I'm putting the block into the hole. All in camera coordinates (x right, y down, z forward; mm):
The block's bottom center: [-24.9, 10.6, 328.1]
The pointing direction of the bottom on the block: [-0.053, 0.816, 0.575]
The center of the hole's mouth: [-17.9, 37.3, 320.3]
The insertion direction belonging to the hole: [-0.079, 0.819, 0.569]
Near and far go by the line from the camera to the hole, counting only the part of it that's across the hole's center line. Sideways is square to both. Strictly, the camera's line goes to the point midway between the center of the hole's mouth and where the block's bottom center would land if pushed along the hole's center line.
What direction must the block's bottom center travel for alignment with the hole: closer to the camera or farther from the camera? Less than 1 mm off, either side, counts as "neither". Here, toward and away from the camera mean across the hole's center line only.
Closer
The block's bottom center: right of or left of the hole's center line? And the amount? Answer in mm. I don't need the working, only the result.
8 mm left
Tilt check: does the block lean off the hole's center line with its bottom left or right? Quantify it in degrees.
1° right
